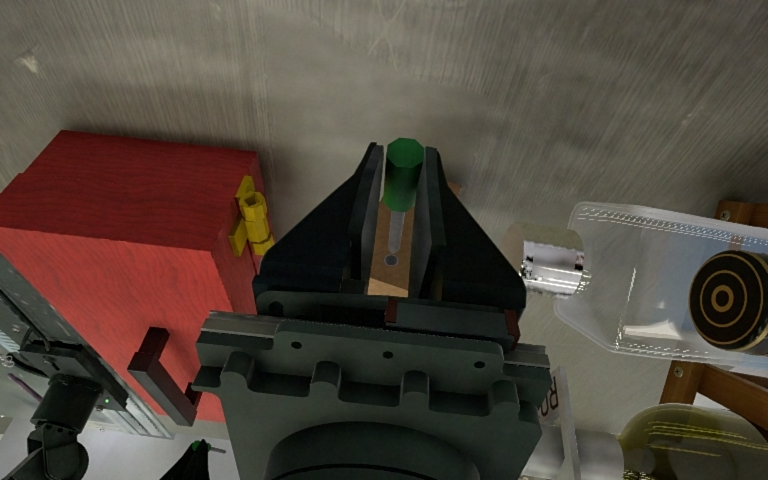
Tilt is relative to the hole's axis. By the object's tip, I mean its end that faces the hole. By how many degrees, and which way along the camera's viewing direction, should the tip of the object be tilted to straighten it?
10° toward the camera
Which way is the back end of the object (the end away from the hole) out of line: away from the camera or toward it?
Toward it
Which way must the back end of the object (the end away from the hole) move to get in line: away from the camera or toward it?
Away from the camera
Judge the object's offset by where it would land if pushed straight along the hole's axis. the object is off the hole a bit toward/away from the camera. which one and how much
toward, 7 mm
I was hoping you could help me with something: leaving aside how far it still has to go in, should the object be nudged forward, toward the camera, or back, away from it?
back
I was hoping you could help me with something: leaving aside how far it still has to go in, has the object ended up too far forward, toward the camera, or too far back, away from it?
forward
